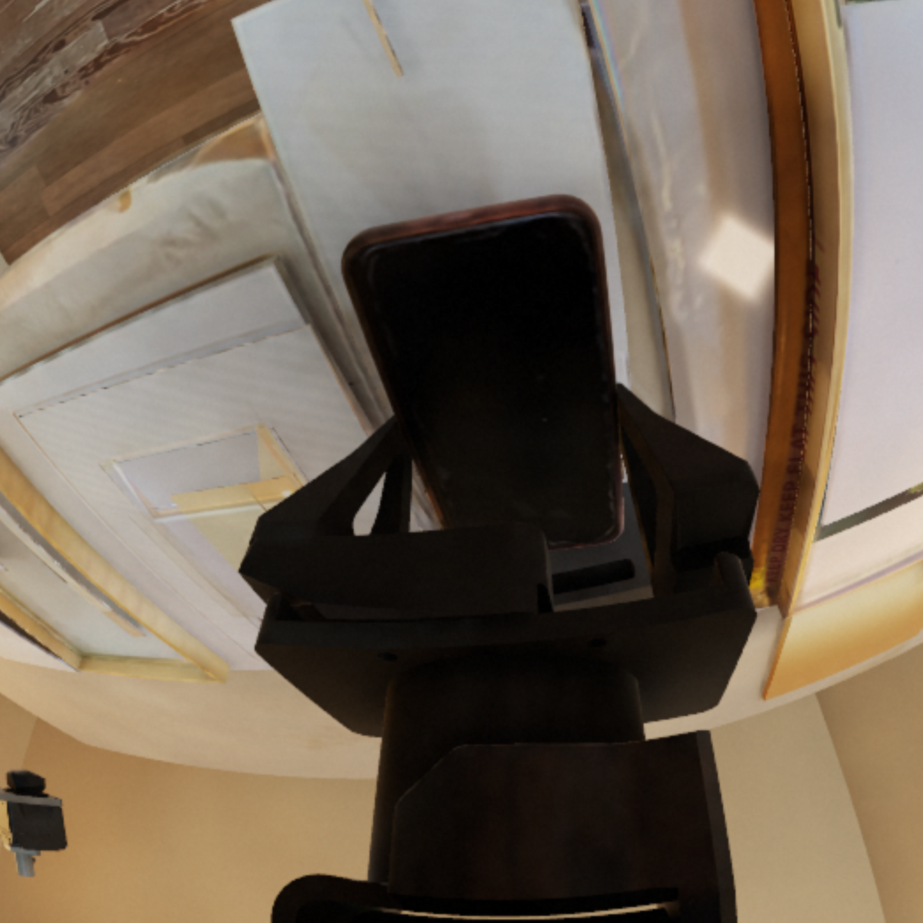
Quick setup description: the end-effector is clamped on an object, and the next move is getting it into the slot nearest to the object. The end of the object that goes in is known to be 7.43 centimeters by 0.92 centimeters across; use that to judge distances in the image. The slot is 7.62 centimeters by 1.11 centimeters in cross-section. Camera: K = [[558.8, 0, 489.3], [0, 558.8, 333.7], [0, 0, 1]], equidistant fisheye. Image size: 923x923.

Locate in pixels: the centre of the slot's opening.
(550, 584)
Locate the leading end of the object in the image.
(538, 546)
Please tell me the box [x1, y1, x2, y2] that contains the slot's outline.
[469, 559, 635, 607]
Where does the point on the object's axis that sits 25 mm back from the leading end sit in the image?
(530, 511)
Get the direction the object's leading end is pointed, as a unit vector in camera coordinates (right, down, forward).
[0.20, 0.82, 0.54]
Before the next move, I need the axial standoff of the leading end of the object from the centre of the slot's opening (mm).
20.1
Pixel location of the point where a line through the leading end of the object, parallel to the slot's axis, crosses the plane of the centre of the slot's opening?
(548, 569)
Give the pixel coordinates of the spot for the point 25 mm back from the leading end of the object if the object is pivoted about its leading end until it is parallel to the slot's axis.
(525, 512)
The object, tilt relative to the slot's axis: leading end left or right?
left
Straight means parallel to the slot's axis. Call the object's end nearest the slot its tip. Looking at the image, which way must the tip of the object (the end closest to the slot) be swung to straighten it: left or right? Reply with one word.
right
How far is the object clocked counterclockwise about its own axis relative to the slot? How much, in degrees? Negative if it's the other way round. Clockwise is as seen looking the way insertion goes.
-3
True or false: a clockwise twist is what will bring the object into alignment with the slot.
False
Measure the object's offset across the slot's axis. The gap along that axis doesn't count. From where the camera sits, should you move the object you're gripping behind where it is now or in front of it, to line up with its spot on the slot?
In front
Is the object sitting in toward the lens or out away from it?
out
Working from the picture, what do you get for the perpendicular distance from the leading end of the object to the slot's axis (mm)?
8.8
